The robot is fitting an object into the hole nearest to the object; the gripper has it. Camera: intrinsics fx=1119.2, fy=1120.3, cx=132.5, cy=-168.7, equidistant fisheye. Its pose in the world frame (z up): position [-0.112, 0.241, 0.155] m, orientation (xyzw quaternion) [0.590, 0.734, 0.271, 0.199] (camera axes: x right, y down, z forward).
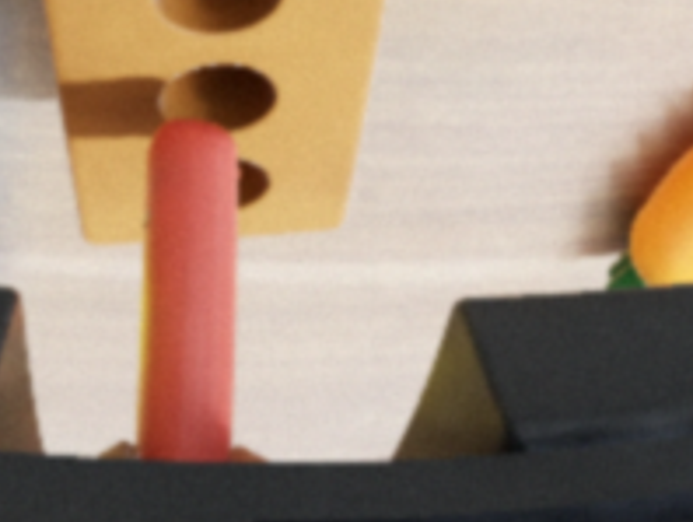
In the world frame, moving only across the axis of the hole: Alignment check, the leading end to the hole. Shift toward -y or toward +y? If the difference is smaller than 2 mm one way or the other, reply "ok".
+y
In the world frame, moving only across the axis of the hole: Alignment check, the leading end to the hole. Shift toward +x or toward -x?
-x
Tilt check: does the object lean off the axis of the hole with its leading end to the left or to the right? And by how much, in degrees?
right, 9°
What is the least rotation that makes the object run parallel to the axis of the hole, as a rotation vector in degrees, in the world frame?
[-8, -3, 0]
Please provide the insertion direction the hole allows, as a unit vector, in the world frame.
[0.00, 0.00, -1.00]
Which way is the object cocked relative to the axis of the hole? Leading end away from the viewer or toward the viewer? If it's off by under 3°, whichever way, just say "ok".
ok
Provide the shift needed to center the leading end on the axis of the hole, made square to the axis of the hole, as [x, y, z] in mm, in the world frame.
[-1.4, 4.4, 0.0]
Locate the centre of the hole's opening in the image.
[217, 100]
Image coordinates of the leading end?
[192, 130]
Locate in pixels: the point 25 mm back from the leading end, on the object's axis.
[177, 261]
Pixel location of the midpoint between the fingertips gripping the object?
[174, 467]
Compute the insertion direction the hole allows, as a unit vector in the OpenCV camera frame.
[-0.03, -0.63, 0.77]
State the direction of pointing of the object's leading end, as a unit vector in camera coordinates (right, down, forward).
[0.13, -0.64, 0.76]
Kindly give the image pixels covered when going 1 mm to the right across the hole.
5.9
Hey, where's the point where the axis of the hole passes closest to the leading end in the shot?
[220, 128]
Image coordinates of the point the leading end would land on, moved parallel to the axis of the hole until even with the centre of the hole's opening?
[190, 102]
